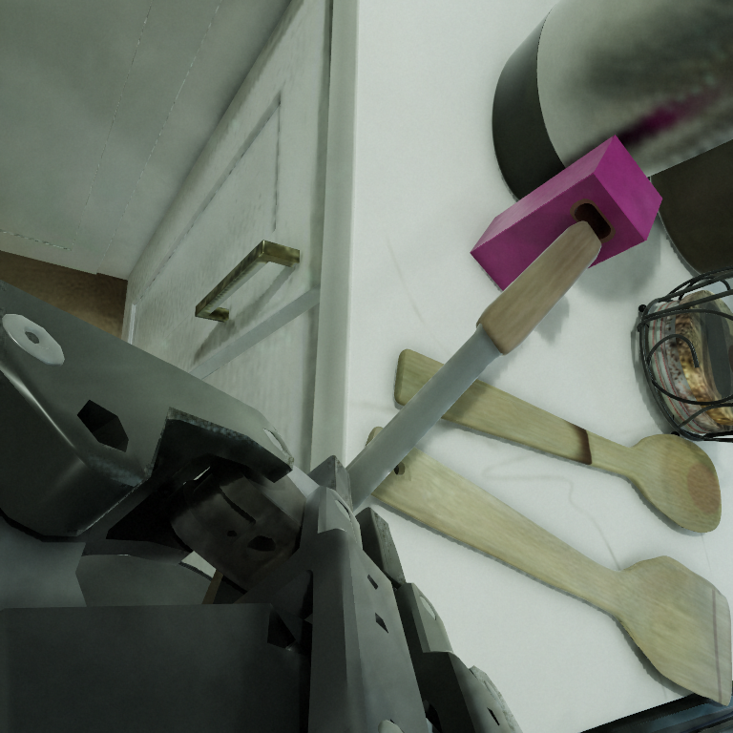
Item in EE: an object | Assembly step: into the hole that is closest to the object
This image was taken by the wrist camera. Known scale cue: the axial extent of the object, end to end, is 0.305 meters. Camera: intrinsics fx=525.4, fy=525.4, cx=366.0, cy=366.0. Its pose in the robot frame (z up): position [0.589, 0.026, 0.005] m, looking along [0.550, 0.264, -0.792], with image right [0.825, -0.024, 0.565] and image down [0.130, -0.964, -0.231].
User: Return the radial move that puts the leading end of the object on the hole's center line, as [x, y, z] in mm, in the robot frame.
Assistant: [-2.6, 2.1, 1.9]

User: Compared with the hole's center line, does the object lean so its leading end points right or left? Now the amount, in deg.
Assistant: Right, 9.3 degrees

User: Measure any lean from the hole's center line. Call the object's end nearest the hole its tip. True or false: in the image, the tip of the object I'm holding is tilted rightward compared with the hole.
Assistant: True

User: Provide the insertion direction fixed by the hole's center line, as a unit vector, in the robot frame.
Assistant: [0.63, 0.78, 0.00]

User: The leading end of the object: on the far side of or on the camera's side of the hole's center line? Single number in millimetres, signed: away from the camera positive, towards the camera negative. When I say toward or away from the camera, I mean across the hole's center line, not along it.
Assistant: 3.5

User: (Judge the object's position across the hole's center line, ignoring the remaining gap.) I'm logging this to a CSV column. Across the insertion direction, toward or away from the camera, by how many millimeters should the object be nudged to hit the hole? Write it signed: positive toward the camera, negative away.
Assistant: 3.5

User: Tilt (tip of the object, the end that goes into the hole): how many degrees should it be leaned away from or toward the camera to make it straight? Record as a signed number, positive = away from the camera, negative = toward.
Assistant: -3.6°

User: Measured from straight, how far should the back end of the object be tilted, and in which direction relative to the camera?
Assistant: 3.6°, away from the camera
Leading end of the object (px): [589, 235]
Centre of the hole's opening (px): [592, 221]
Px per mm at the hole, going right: 2.2
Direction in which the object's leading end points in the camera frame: [0.63, -0.55, 0.55]
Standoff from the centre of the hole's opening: 5.7 mm
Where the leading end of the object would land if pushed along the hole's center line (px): [592, 228]
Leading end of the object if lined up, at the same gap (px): [589, 227]
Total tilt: 10.0 degrees
